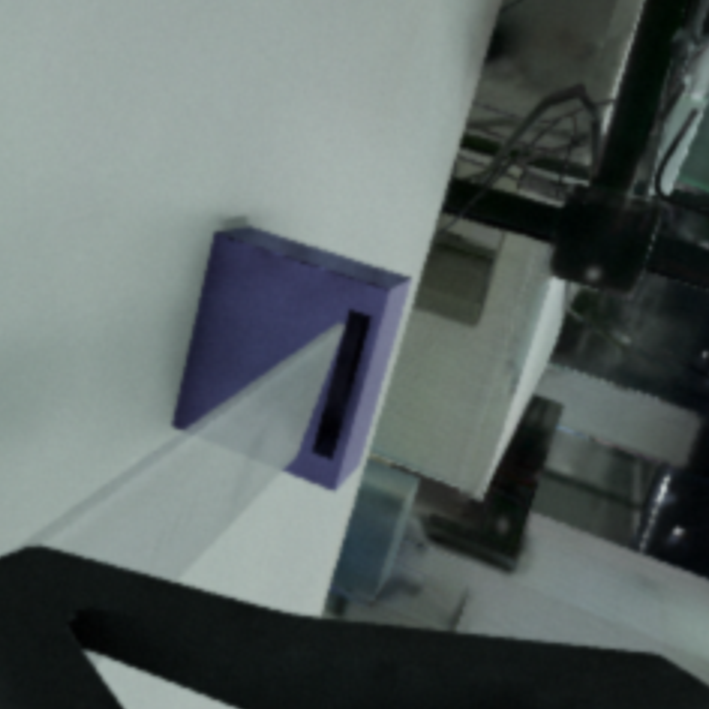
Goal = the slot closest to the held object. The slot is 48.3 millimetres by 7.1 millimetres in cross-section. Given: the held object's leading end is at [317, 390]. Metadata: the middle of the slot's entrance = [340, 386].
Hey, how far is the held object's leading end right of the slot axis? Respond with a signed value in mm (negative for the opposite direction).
-1.5
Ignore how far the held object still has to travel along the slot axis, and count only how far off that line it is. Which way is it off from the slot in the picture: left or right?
Left
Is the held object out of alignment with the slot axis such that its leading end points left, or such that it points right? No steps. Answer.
Left
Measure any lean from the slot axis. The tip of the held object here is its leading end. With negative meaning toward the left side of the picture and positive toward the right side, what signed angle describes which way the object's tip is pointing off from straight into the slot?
-3°
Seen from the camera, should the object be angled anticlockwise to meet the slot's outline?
Yes
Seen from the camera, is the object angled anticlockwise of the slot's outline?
No
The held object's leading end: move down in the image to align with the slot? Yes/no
Yes
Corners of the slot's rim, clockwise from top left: [349, 309], [371, 316], [332, 460], [311, 452]
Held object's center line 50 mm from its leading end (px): [252, 447]
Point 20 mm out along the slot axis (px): [318, 403]
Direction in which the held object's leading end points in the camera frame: [0.28, -0.17, 0.95]
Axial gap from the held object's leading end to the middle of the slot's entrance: 17.0 mm
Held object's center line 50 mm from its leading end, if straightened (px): [243, 443]
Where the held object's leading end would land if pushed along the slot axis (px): [336, 377]
